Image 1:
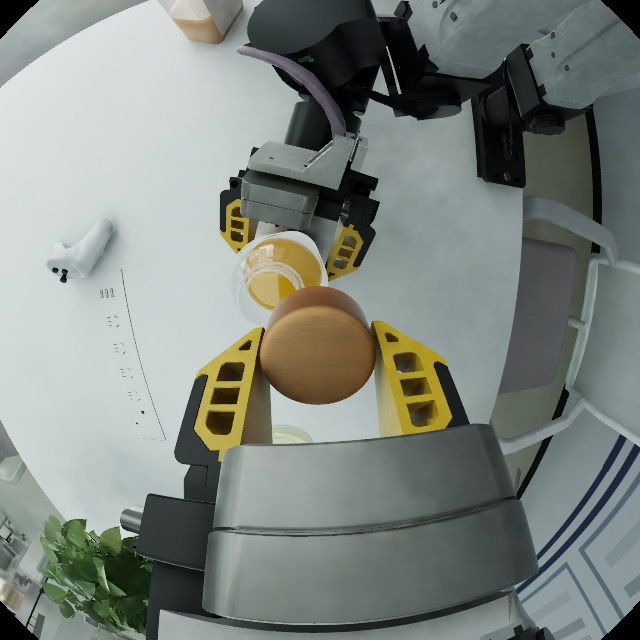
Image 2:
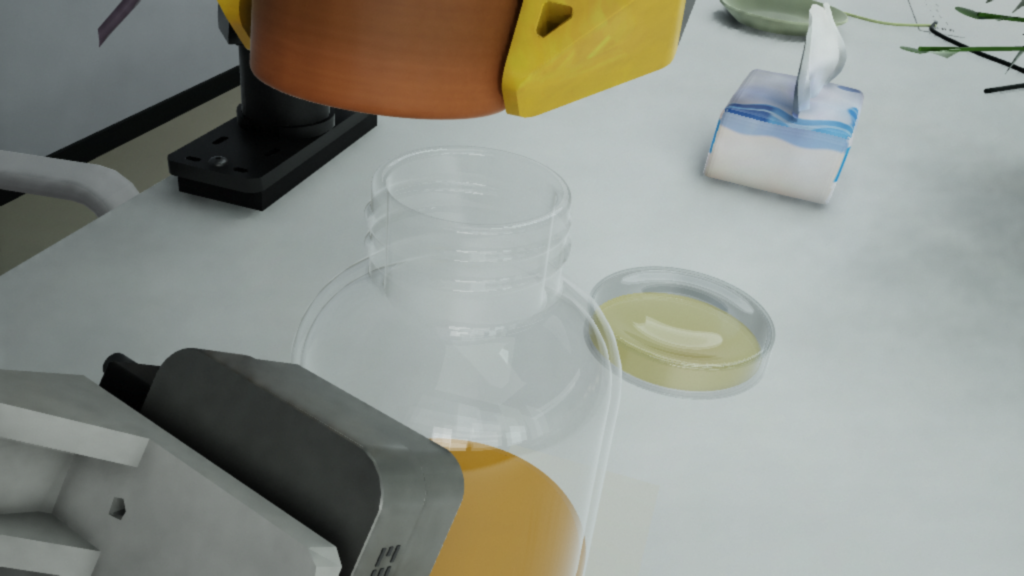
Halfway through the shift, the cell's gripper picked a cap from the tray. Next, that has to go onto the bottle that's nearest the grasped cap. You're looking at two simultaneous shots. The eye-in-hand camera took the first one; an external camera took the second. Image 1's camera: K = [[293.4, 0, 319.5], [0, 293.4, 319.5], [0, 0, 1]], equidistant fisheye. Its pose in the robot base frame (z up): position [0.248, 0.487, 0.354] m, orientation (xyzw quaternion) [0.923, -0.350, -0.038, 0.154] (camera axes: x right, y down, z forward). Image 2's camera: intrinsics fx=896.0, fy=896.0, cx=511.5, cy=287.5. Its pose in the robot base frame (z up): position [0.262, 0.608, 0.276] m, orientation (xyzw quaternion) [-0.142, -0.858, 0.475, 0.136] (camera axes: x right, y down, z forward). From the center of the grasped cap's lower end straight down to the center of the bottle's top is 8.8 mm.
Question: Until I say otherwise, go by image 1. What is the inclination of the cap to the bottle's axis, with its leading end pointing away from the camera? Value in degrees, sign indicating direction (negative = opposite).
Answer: -8

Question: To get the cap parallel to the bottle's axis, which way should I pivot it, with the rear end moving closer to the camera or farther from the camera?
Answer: Closer

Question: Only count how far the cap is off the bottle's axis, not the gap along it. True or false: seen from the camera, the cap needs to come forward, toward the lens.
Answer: True

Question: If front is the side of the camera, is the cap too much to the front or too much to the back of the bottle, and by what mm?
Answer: Too much to the back, 9 mm.
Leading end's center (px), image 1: (317, 332)
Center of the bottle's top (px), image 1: (268, 301)
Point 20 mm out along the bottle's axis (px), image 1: (263, 312)
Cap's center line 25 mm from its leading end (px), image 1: (318, 360)
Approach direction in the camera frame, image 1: [-0.04, -0.31, 0.95]
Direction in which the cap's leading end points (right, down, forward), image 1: [-0.02, -0.44, 0.90]
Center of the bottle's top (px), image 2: (473, 182)
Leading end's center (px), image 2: (383, 86)
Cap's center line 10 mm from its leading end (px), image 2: (389, 32)
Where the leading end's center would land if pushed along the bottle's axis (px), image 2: (382, 129)
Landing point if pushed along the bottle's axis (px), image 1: (316, 326)

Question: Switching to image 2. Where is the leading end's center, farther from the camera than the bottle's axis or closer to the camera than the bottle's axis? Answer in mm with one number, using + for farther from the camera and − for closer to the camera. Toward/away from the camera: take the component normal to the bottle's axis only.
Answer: +22

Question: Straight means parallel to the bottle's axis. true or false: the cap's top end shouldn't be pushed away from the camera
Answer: true

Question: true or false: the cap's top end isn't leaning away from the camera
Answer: false
